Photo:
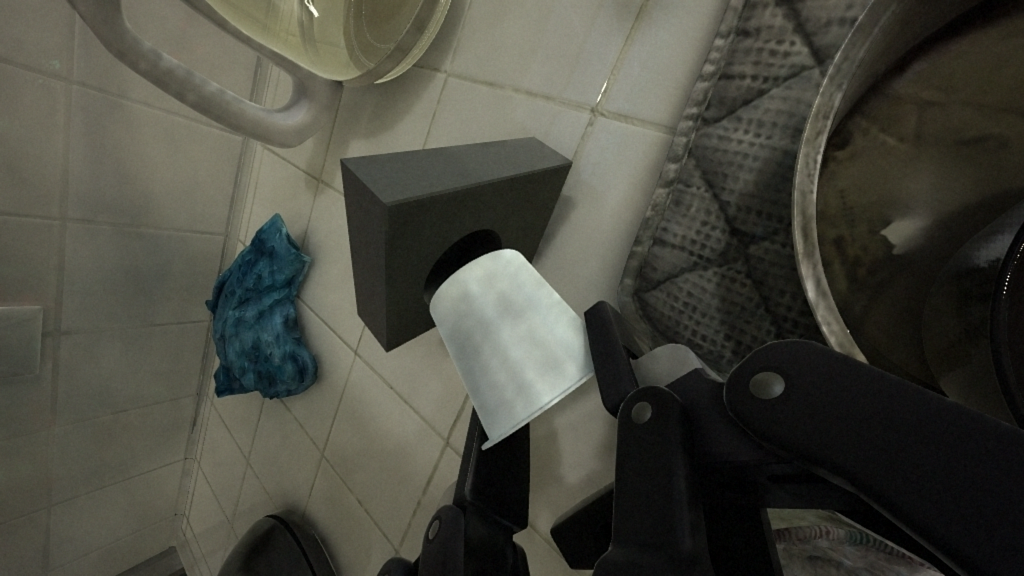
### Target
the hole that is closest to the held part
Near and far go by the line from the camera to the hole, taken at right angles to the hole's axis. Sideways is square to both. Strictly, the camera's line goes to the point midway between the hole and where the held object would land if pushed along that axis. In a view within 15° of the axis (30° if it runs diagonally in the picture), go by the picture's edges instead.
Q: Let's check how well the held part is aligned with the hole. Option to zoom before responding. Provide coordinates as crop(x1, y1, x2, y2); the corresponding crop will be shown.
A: crop(190, 10, 650, 470)
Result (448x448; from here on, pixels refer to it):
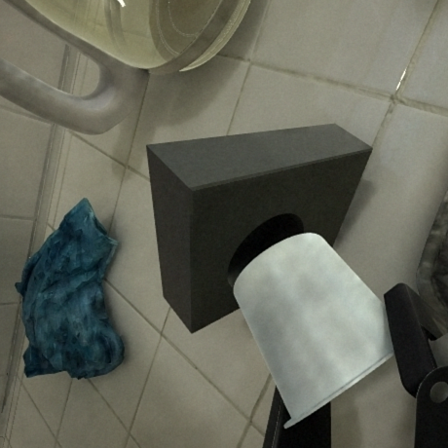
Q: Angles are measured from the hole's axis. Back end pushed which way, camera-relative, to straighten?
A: Toward the camera.
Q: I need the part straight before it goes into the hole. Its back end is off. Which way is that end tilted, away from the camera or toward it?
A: Away from the camera.
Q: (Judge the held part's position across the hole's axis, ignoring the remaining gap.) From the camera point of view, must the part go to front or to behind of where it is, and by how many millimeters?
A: To behind, 19.4 mm
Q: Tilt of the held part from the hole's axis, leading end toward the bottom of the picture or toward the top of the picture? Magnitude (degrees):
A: Up, 11°
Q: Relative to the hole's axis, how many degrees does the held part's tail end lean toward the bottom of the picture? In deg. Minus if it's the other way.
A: 11
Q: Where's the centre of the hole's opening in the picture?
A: (268, 253)
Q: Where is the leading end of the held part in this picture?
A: (278, 265)
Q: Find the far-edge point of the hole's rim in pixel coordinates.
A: (283, 268)
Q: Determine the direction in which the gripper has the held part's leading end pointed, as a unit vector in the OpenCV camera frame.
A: [-0.55, -0.78, 0.30]
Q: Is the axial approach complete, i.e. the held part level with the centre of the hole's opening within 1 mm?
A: No
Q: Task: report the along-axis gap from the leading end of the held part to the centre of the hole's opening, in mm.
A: 17.4 mm
